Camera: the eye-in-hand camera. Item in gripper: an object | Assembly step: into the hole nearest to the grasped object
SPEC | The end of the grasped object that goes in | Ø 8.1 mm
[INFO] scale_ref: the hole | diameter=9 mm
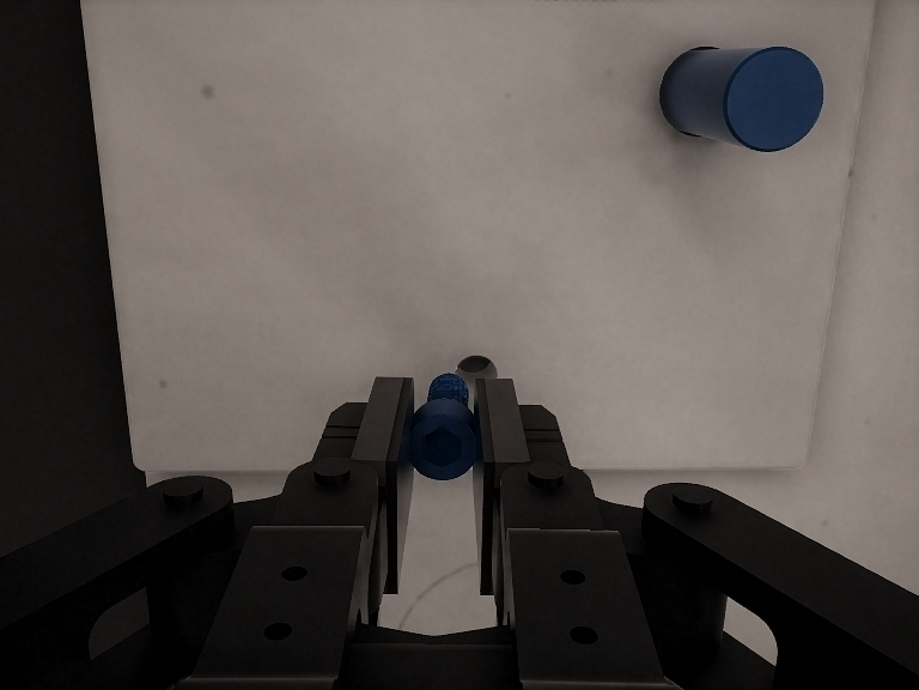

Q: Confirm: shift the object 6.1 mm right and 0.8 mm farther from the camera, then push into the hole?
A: Not yet. Swing the object's rear end 4° right, pivoting on its leading end. Then make that move, and slide it straight in.
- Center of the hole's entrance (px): (476, 375)
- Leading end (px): (448, 392)
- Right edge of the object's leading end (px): (468, 390)
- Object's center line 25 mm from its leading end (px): (442, 440)
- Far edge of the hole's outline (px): (478, 395)
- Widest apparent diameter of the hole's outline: 42 px
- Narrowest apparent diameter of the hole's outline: 39 px
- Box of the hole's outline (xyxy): [455, 356, 496, 395]
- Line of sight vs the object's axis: 20°
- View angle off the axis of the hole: 20°
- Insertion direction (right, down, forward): [-0.04, -0.31, 0.95]
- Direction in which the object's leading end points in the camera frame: [0.03, -0.29, 0.96]
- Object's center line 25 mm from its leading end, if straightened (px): (452, 443)
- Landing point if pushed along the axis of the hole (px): (447, 375)
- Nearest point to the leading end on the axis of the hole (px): (478, 392)
